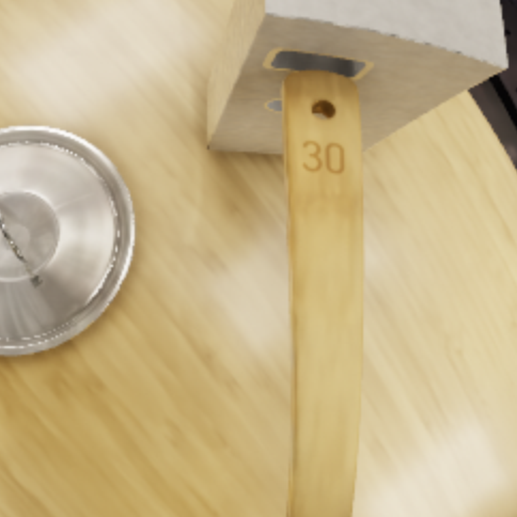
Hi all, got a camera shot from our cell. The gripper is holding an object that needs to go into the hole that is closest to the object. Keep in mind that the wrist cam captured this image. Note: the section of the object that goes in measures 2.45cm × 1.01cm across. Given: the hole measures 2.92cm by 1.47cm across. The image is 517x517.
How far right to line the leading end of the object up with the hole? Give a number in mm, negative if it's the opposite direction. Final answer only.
0.0

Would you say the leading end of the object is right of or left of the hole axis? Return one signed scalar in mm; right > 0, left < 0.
0.0

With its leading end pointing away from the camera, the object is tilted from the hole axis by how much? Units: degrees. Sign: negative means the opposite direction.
8

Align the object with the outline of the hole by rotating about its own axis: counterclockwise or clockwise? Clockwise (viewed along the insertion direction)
clockwise

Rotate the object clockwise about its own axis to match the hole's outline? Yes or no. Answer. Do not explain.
yes

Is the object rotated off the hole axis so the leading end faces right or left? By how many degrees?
left, 1 deg

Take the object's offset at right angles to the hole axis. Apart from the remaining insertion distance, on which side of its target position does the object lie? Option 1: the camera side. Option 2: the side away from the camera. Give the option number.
2

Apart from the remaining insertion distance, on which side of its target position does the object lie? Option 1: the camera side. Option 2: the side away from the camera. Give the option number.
2

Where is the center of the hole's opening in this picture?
[318, 64]

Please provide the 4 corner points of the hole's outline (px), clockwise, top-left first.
[278, 49], [368, 63], [352, 78], [268, 67]

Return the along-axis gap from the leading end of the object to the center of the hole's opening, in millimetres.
2.5 mm

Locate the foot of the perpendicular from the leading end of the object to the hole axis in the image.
[318, 70]

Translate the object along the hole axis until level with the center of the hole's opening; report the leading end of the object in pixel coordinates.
[318, 68]

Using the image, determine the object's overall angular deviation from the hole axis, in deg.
8 deg
